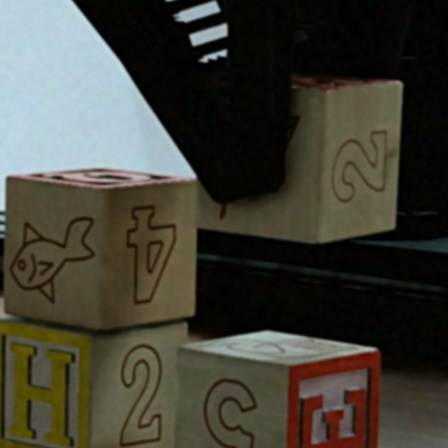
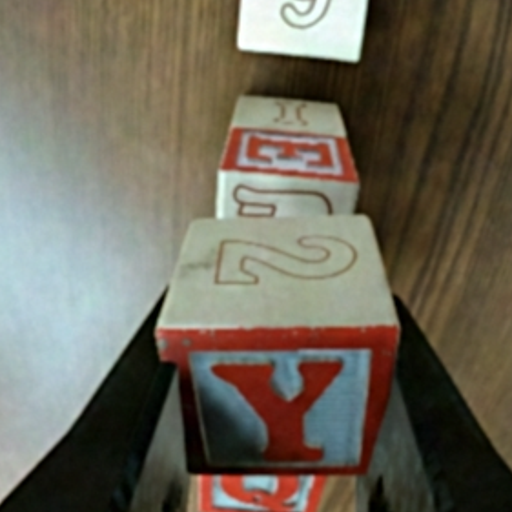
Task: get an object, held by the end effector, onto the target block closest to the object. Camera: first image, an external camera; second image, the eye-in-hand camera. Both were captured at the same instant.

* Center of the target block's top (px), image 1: (278, 346)
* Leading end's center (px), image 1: (294, 229)
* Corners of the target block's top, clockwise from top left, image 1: (174, 345), (268, 329), (383, 348), (289, 364)
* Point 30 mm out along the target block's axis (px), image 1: (282, 198)
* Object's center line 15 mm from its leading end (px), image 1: (298, 154)
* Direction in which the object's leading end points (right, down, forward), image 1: [-0.03, 0.98, 0.18]
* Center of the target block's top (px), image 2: (282, 238)
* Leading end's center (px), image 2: (281, 290)
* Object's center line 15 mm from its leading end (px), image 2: (281, 343)
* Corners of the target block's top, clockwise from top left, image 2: (218, 169), (360, 182), (338, 300), (213, 289)
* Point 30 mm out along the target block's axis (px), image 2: (281, 324)
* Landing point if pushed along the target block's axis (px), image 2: (283, 226)
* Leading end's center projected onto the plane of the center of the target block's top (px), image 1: (291, 348)

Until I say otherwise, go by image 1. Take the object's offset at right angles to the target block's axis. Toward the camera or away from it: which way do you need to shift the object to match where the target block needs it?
Away

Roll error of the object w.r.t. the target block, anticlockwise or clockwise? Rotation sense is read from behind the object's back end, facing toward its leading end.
Anticlockwise

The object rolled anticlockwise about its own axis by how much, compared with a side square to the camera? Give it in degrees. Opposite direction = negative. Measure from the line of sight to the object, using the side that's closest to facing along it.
-32

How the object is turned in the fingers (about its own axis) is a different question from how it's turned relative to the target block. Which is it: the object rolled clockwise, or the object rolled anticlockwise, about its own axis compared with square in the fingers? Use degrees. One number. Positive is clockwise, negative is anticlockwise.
-5

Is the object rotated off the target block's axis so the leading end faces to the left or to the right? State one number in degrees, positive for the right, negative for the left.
-1

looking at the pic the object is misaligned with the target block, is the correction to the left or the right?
to the left

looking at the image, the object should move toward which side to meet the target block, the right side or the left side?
the left side

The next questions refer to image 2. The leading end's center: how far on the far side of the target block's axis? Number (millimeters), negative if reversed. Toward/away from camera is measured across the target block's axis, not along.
-3.2
